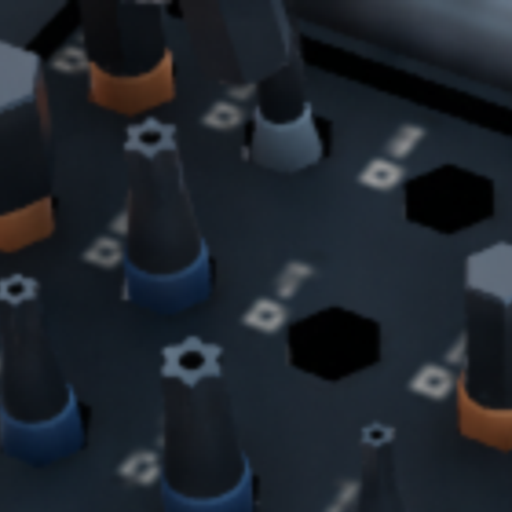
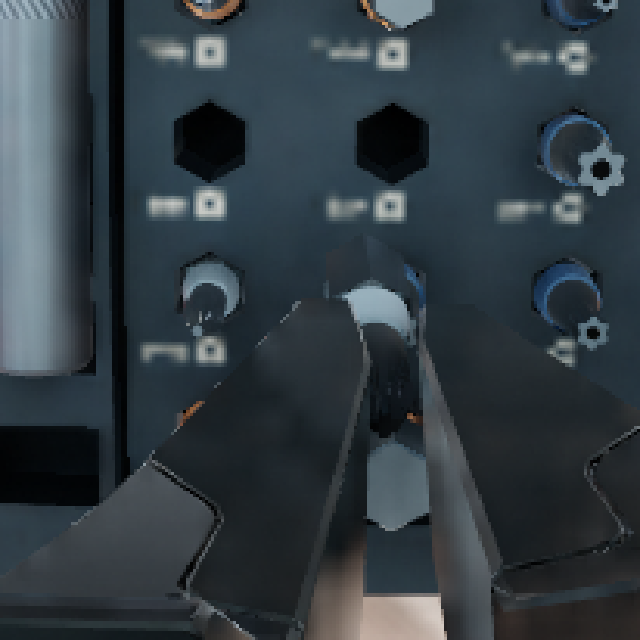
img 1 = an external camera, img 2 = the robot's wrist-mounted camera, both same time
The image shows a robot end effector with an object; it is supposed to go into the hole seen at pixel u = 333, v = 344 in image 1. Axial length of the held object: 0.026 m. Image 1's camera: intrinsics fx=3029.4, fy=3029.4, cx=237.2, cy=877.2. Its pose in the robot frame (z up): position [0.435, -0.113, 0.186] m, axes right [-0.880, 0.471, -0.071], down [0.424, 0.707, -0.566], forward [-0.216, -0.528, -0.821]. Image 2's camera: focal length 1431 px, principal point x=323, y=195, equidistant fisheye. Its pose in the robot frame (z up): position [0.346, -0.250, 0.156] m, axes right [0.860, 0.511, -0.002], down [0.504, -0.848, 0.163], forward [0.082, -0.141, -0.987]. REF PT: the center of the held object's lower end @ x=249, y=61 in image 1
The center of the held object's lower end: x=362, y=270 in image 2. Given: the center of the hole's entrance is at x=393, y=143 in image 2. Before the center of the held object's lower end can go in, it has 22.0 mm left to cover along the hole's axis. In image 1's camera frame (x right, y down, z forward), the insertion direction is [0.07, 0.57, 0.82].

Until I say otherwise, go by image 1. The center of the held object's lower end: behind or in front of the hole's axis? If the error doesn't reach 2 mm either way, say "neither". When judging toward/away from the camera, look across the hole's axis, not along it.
behind

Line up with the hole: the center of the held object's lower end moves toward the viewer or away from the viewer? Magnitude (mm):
toward, 7.3 mm

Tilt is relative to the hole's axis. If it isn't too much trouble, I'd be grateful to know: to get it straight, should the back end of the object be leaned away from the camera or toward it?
Toward

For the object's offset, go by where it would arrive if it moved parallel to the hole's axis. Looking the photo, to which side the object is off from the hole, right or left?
Left

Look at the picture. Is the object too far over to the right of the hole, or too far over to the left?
left

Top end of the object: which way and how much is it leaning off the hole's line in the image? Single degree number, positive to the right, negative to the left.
-11°
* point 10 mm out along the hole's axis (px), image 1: x=327, y=248
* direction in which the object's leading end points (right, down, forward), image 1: [0.26, 0.61, 0.75]
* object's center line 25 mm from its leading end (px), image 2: x=384, y=421
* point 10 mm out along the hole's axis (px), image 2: x=398, y=157
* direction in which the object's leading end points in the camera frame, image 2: [-0.03, -0.36, 0.93]
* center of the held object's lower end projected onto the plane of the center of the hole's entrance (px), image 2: x=356, y=223
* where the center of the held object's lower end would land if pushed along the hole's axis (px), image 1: x=268, y=281

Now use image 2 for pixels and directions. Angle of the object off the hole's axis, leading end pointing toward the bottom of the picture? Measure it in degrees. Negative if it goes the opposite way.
-12

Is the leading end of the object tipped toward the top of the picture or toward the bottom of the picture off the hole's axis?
up
